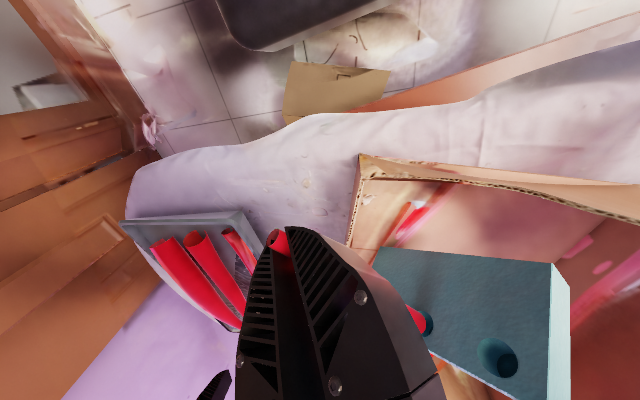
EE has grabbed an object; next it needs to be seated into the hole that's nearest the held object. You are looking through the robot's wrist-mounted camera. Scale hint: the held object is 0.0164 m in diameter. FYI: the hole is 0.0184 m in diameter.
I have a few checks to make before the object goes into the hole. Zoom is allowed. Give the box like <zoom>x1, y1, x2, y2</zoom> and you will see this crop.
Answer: <zoom>360, 270, 460, 370</zoom>
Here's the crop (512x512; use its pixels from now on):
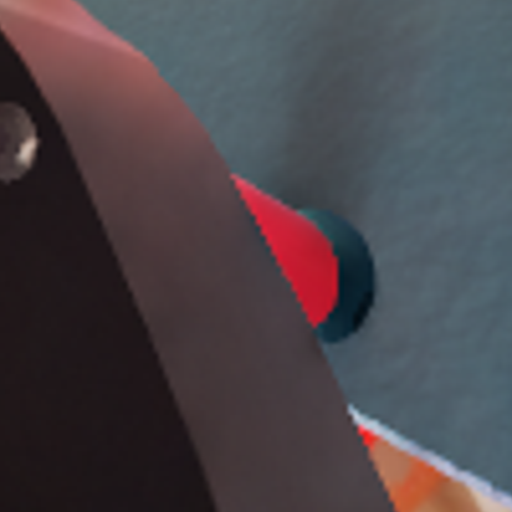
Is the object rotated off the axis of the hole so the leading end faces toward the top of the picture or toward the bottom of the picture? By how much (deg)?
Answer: 2 degrees up
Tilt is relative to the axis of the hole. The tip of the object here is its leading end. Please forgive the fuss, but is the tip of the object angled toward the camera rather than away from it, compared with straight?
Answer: No
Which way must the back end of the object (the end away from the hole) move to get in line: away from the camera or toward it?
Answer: Away from the camera
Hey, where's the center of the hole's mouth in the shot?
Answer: [314, 273]
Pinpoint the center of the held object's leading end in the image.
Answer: [281, 269]
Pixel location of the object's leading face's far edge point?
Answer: [233, 235]
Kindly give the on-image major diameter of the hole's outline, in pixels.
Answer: 138
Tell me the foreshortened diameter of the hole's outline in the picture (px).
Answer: 117
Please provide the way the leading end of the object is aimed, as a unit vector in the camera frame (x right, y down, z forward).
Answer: [0.69, 0.57, 0.45]
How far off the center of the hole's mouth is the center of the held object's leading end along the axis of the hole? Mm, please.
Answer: 3.9 mm
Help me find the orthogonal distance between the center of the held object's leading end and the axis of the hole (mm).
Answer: 2.9
